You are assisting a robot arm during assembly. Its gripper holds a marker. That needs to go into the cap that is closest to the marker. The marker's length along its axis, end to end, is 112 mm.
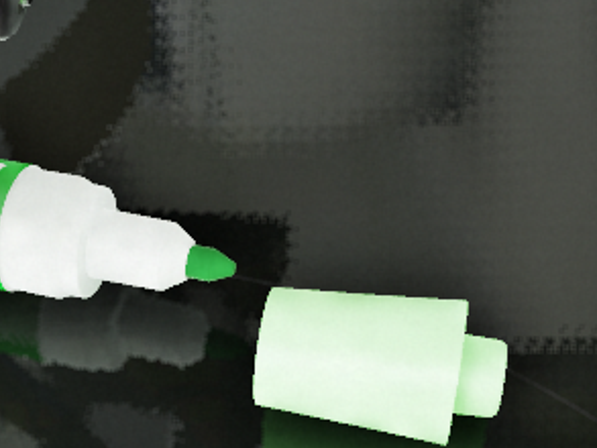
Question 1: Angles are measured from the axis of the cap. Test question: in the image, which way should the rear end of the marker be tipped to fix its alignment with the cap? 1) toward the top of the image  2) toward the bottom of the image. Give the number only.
2
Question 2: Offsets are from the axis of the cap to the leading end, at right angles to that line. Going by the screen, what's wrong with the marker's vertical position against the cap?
It's high
